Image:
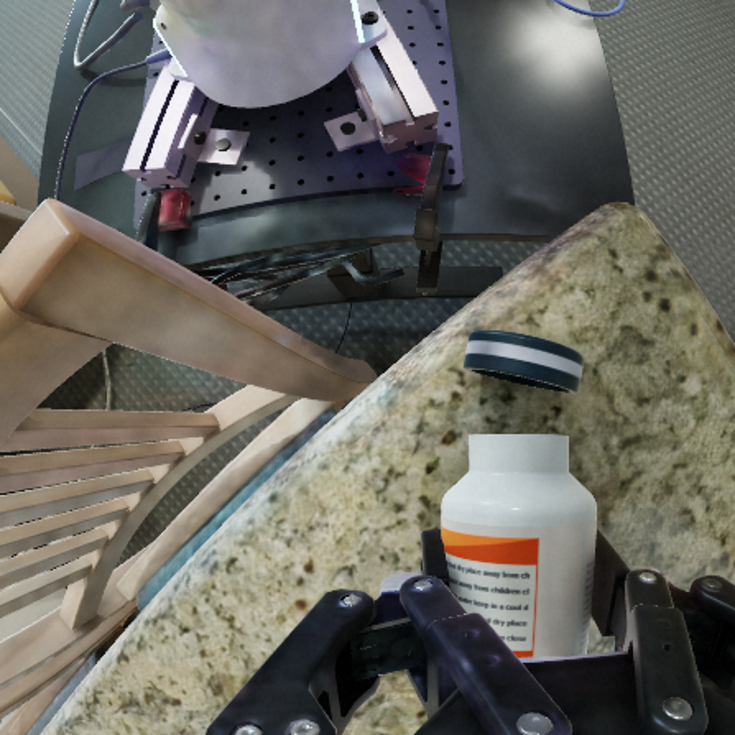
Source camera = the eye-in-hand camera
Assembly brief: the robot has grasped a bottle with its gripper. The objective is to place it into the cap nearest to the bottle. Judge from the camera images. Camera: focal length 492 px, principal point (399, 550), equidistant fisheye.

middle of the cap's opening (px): (520, 380)
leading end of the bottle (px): (518, 435)
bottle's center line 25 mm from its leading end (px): (519, 513)
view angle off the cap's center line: 86°
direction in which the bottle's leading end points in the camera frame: [-0.03, -0.98, -0.21]
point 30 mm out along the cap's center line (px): (502, 465)
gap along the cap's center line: 0.0180 m
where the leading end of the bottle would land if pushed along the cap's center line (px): (530, 379)
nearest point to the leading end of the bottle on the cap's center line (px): (509, 431)
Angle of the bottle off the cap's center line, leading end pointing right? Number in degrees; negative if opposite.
-13
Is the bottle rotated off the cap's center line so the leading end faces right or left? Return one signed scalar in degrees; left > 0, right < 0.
13
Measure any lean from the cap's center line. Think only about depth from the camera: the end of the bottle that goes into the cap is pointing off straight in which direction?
Away from the camera
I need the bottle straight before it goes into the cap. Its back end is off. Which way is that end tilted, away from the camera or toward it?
Toward the camera.
